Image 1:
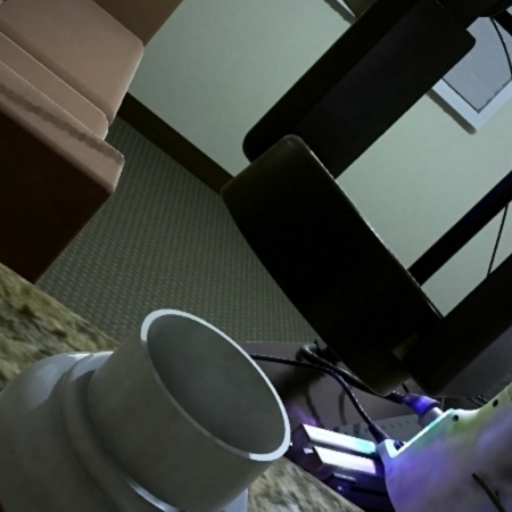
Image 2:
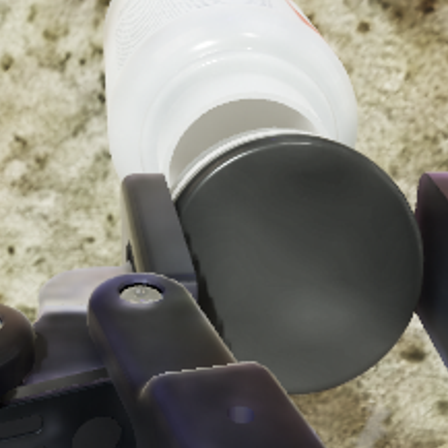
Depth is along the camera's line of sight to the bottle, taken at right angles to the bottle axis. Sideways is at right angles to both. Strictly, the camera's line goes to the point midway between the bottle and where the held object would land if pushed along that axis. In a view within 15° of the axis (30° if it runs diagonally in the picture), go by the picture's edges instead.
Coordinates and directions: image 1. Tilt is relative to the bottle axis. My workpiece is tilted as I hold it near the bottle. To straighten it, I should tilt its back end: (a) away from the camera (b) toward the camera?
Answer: b

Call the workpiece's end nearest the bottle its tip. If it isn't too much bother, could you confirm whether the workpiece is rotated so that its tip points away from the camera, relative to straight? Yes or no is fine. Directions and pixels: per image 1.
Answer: No

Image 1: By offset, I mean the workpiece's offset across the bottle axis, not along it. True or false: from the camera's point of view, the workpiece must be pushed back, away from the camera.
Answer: True

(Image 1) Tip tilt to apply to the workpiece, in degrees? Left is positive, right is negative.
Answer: -7°
